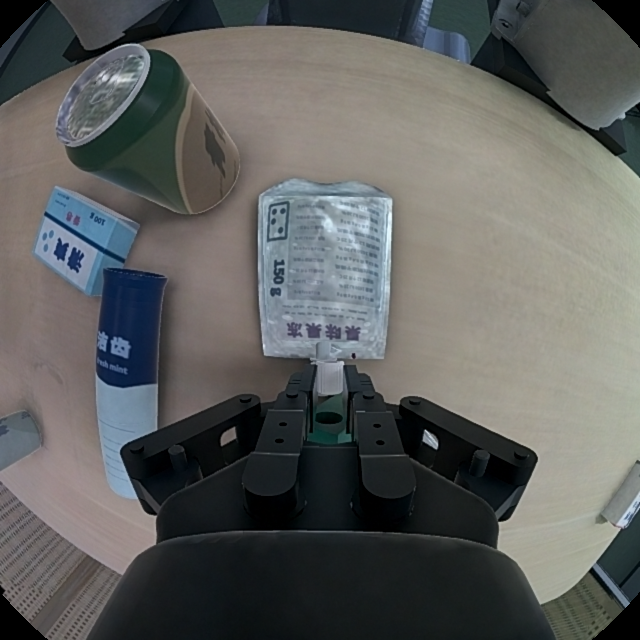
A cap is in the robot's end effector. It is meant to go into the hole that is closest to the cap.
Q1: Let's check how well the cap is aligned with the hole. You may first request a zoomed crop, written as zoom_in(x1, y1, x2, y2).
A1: zoom_in(290, 340, 390, 440)
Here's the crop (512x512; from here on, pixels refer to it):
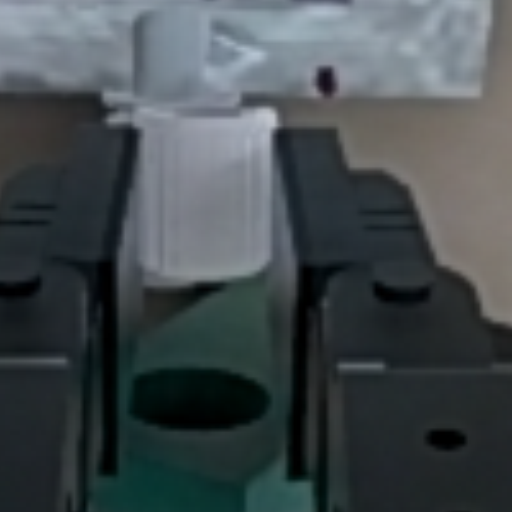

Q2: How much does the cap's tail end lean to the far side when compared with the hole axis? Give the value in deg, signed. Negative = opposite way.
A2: 10

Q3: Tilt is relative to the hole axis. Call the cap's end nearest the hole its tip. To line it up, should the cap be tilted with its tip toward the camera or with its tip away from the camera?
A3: Tilt it 10° with its tip away from the camera.

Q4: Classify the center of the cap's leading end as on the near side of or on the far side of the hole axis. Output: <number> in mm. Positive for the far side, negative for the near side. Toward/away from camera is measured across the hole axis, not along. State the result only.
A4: 4

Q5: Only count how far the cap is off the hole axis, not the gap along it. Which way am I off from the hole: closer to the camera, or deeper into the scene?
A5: Deeper into the scene.

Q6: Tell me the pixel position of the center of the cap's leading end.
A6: (203, 270)

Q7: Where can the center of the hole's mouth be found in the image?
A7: (195, 397)

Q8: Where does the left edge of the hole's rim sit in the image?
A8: (117, 394)

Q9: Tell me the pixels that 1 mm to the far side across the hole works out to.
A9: 4.0

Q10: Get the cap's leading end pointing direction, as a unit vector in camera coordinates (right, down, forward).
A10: [-0.01, 1.00, -0.06]

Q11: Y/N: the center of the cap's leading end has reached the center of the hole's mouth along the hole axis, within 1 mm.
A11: No

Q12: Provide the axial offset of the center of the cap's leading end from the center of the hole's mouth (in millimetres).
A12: 13

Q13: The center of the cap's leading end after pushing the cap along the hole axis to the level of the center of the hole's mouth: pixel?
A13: (198, 383)

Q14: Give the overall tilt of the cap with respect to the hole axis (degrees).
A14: 10
